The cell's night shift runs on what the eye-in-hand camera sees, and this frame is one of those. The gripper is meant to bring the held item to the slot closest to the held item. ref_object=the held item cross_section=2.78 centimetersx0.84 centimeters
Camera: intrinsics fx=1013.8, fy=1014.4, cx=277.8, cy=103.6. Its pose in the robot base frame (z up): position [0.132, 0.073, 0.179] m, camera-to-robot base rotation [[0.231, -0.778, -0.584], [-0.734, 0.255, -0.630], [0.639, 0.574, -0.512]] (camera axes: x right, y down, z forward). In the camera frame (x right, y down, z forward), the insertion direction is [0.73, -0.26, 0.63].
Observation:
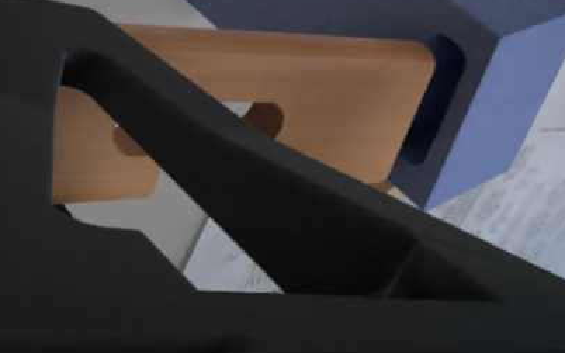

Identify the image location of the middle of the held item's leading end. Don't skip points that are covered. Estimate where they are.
[395, 112]

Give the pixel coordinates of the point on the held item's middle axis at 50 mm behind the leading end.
[167, 114]

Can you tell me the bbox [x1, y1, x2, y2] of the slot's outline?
[391, 35, 464, 164]

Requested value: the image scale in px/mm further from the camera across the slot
3.9

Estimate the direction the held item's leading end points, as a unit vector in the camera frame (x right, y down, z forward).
[0.76, 0.00, 0.65]

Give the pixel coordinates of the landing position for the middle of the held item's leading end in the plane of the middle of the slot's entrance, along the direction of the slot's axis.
[427, 100]

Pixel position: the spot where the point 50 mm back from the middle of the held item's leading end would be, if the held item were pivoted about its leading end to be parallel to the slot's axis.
[178, 198]

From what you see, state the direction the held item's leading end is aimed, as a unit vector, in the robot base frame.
[-0.20, -0.97, 0.16]

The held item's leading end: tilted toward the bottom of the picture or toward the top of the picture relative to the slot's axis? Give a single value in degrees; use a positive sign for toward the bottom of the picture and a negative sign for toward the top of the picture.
14

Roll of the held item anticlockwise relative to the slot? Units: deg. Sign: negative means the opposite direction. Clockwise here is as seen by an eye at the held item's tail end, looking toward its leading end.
6

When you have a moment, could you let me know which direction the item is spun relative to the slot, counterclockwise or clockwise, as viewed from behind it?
Counterclockwise

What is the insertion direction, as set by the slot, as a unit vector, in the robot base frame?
[0.00, -1.00, 0.00]

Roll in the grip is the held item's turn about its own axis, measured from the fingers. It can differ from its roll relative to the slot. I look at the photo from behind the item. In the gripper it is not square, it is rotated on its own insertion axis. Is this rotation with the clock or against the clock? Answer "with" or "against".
against
